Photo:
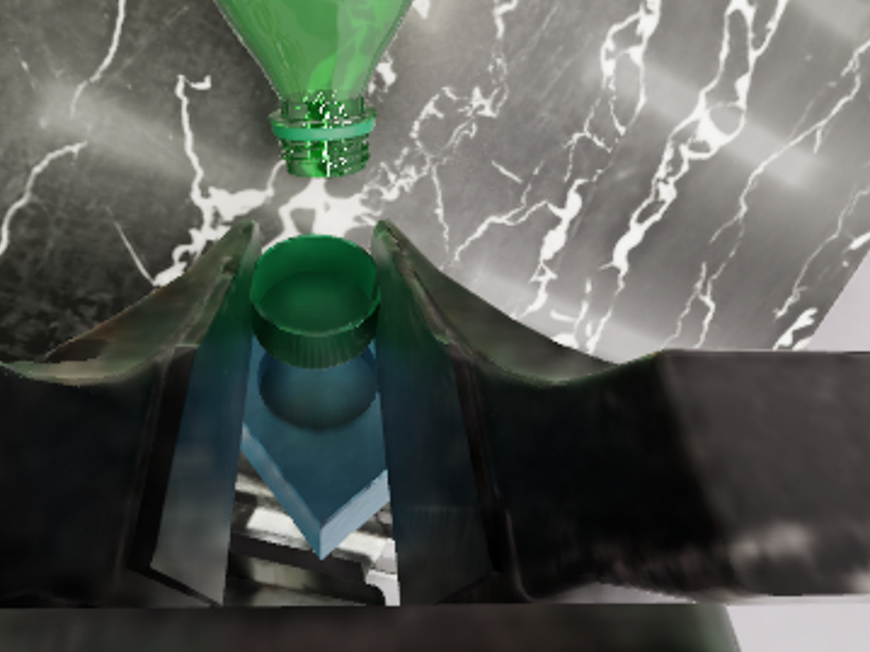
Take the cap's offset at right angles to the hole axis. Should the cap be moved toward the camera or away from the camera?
away from the camera
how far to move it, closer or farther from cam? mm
farther, 9 mm
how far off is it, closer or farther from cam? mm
closer, 9 mm
